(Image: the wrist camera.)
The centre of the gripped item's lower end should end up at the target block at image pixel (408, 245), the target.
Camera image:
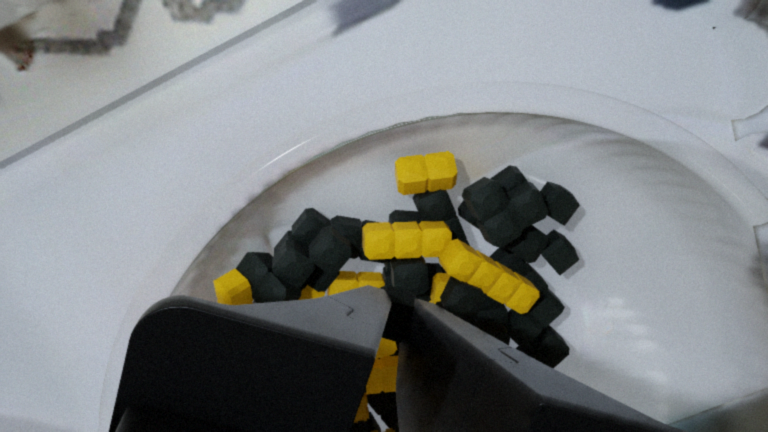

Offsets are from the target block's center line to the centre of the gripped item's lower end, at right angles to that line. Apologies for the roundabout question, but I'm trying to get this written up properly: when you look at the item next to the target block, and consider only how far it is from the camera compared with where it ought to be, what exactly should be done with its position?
Move it farther from the camera
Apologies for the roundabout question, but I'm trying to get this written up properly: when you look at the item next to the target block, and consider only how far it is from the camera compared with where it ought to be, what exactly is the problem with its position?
It's too close to the camera
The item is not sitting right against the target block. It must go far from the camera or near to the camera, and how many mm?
Far from the camera, by 3 mm.
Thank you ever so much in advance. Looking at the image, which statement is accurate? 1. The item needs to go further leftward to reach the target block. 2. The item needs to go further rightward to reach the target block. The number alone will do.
2
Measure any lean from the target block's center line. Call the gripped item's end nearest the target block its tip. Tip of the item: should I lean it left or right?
Left.
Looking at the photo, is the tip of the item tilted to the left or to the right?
To the right.
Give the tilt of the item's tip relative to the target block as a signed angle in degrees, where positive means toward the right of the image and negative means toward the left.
+8°
